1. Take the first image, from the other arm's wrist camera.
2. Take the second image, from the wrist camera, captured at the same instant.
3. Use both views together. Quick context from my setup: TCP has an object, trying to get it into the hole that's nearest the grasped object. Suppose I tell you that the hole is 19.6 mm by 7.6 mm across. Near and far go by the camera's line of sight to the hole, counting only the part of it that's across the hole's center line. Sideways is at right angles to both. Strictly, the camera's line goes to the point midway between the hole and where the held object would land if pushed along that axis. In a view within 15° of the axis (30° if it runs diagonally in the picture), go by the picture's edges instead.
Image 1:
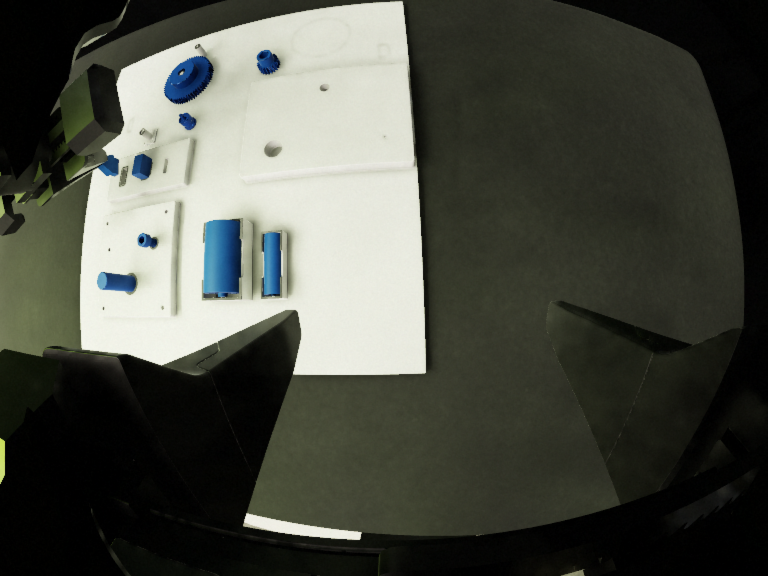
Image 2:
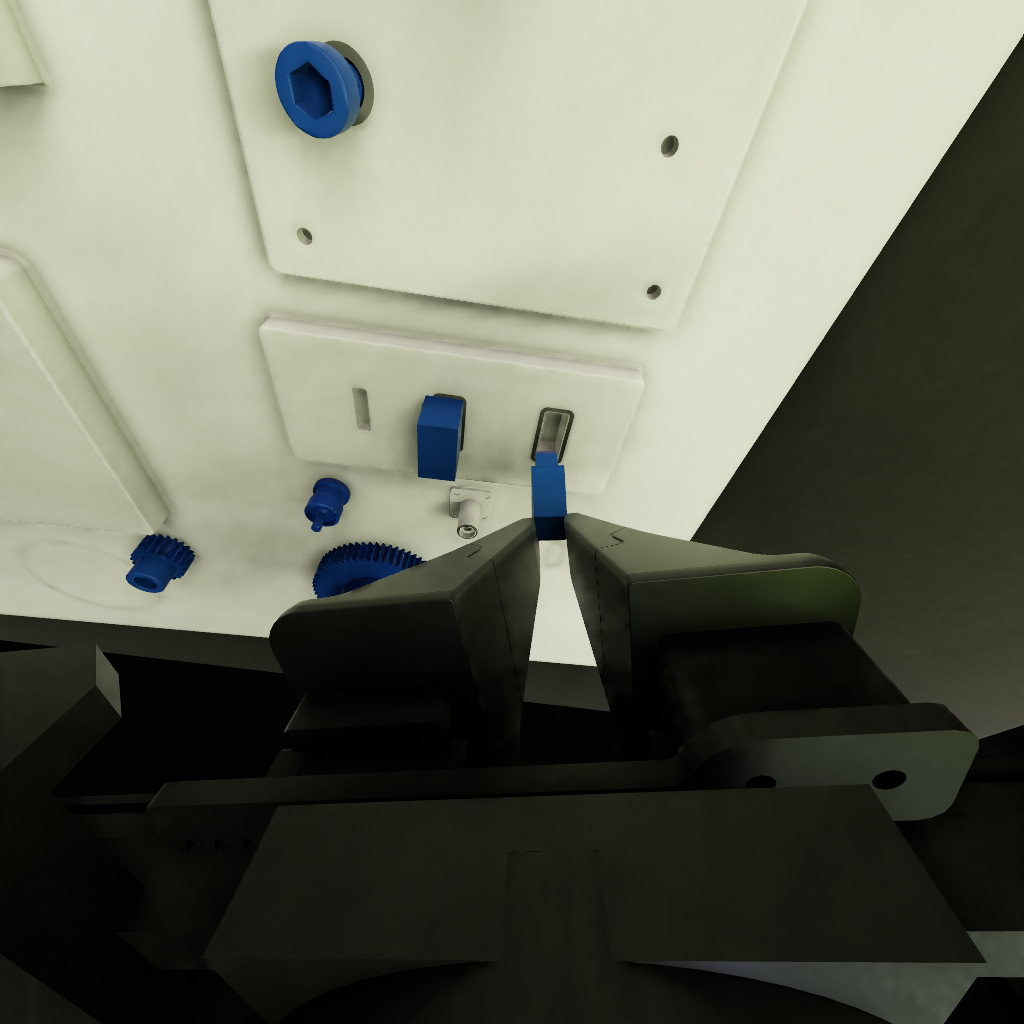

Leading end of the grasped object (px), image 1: (116, 168)
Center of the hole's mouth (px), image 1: (123, 176)
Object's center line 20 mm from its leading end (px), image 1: (103, 163)
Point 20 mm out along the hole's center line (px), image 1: (111, 170)
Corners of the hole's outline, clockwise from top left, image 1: (122, 168), (127, 167), (124, 184), (119, 185)
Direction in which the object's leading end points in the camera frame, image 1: [0.07, -0.02, 1.00]
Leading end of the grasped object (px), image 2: (545, 474)
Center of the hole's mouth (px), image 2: (551, 437)
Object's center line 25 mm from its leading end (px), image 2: (550, 526)
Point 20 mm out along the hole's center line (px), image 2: (553, 476)
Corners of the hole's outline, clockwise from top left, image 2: (546, 412), (568, 415), (556, 460), (535, 458)
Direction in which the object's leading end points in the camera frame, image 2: [0.00, -0.67, 0.74]
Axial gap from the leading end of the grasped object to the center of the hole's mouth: 14 mm
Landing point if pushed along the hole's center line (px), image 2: (544, 447)
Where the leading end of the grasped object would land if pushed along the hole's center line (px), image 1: (125, 172)
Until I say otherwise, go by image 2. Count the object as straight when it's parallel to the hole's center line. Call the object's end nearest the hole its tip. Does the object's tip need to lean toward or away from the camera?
It needs to lean toward the camera.
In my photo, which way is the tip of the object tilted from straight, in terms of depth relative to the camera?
Away from the camera
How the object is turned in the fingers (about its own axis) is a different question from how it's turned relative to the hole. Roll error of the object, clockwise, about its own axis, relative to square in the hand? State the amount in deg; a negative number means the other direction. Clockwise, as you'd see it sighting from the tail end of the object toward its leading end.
7
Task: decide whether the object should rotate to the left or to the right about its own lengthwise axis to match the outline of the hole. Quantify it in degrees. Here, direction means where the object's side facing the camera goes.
Right, 10 deg
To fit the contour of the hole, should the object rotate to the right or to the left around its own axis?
Right
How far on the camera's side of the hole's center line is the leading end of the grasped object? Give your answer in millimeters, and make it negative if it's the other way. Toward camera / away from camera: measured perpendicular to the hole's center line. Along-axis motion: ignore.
-4
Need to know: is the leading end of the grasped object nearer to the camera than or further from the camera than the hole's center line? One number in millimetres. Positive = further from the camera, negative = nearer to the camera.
4
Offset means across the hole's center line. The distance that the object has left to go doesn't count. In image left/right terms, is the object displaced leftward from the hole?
Yes
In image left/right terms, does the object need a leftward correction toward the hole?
No
